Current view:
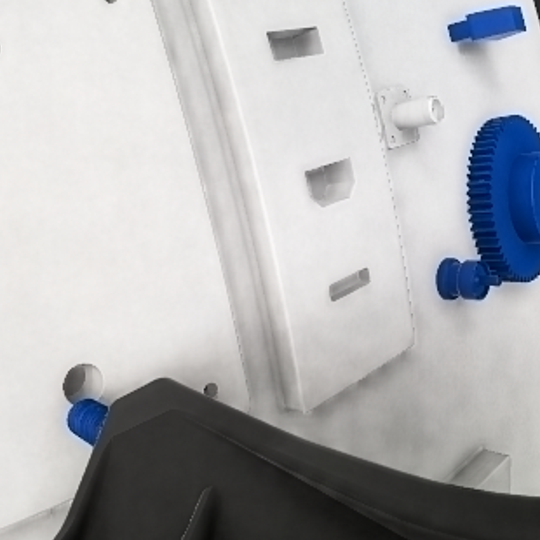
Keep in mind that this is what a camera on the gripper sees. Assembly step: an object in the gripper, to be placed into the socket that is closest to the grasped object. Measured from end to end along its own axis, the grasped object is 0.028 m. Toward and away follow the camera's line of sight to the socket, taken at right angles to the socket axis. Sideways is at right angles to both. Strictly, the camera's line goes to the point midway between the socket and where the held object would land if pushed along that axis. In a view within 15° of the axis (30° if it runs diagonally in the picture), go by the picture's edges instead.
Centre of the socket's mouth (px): x=84, y=385
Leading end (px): x=85, y=417
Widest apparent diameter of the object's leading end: 40 px
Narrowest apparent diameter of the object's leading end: 35 px
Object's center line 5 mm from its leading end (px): x=95, y=423
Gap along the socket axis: 3 mm
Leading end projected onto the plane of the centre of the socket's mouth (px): x=80, y=414
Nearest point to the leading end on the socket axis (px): x=89, y=387
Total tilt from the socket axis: 1°
